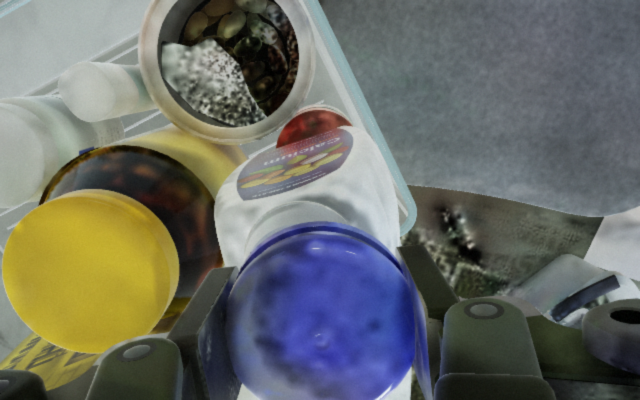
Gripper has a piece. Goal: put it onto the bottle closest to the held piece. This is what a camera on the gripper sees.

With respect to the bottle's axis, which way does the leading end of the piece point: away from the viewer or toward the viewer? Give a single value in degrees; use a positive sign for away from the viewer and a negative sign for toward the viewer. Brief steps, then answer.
If it were straight, the piece would be seen about 25° from end-on
It's seen about 26° from end-on
Its tail end leans 26 - 25 = 1° away from the viewer, so its leading end points toward the viewer
Final answer: -1

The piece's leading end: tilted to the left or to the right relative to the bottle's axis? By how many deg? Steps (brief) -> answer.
Leading end at [321, 306]
10 mm back along its center line: [321, 327]
If it were straight, that would be at [321, 327]
The difference has a component of 0.2 px to the left
At about 4.86 px/mm, that's 0.2 / 4.86 = 0.0 mm
Its tail end leans asin(0.0 / 10) = 0° that way
Final answer: 0°

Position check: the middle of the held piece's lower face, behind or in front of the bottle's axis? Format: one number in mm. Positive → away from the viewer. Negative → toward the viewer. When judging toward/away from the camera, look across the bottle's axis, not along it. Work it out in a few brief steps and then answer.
Leading end at [321, 306], bottle at [301, 278]
Gap along the axis ≈ 20.7 mm
Pushed straight on, it lands at [320, 272]
Its miss has a component of 7.4 px toward the viewer
Scale that way ≈ 3.55 px/mm
Offset = 7.4 / 3.55 = 2.1 mm
Final answer: -2.1

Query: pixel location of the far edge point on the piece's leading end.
[317, 384]

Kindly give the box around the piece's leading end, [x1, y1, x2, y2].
[232, 221, 410, 383]

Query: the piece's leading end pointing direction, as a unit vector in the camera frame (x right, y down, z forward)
[0.00, -0.25, 0.97]

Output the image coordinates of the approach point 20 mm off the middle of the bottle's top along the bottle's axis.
[298, 312]

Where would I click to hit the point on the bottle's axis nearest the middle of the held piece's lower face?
[298, 313]

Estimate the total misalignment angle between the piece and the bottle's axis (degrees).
1
